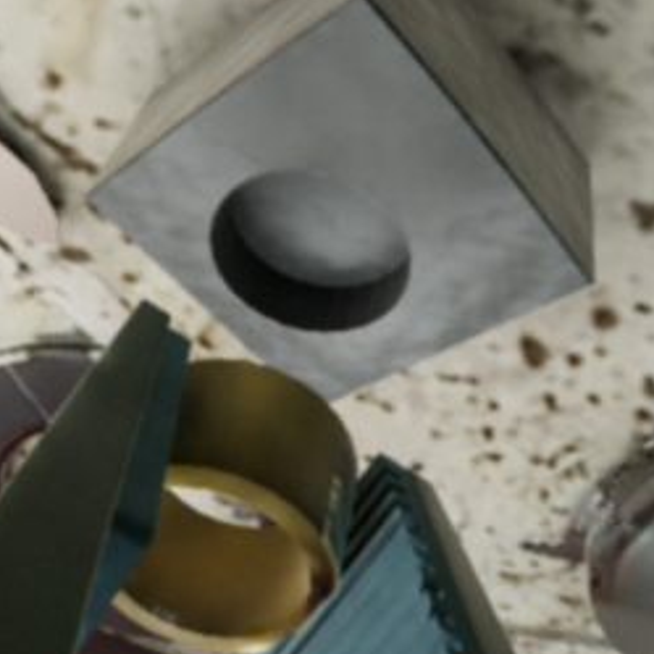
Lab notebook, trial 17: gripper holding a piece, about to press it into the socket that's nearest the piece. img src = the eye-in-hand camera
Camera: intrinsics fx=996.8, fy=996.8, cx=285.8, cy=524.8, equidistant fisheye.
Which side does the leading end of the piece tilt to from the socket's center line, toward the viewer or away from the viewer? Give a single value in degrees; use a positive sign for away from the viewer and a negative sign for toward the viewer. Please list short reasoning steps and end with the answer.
If it were straight, the piece would be seen about 51° from end-on
It's seen about 41° from end-on
Its tail end leans 51 - 41 = 10° toward the viewer, so its leading end points away from the viewer
Final answer: +10

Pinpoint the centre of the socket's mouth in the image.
(309, 255)

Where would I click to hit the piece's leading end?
(240, 457)

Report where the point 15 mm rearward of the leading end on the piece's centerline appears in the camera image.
(209, 553)

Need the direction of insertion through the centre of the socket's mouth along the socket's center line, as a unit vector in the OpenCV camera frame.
[0.20, -0.78, 0.59]

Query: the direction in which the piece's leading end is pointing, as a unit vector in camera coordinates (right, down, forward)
[0.17, -0.68, 0.71]

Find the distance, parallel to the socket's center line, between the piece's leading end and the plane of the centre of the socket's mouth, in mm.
36.6 mm

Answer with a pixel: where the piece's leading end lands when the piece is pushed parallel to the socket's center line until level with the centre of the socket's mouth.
(304, 255)
